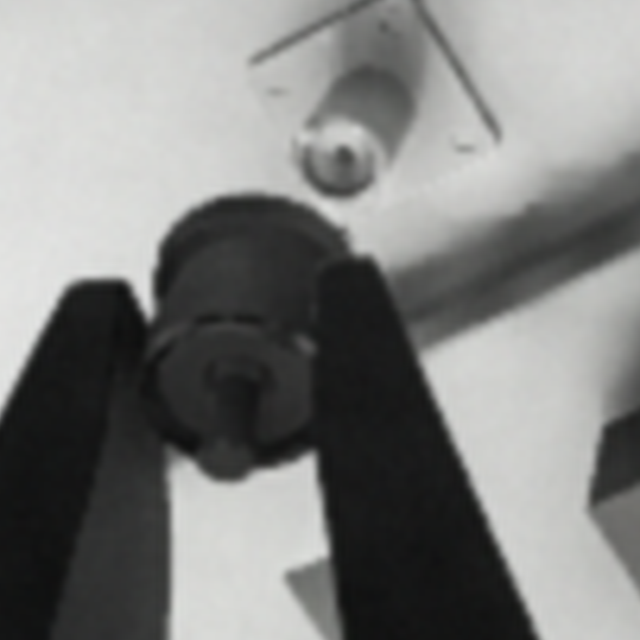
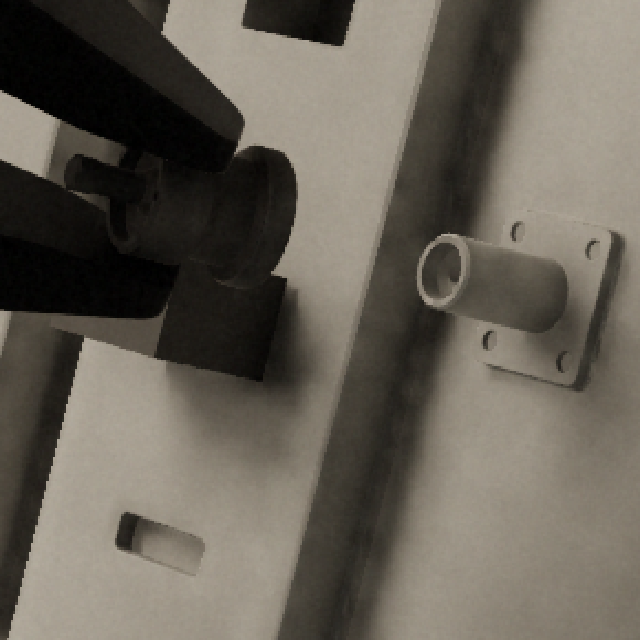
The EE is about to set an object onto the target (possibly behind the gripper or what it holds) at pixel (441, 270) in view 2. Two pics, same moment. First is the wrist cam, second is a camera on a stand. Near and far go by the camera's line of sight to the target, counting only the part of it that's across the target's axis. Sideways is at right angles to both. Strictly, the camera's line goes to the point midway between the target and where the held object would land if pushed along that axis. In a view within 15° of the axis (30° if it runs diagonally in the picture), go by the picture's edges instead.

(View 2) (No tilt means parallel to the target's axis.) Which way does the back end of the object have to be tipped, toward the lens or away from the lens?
Toward the lens
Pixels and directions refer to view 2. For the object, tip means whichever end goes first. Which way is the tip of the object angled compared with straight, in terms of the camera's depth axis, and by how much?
Toward the camera, 14.0°
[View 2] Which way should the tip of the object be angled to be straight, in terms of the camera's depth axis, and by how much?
Away from the camera, 14.0°
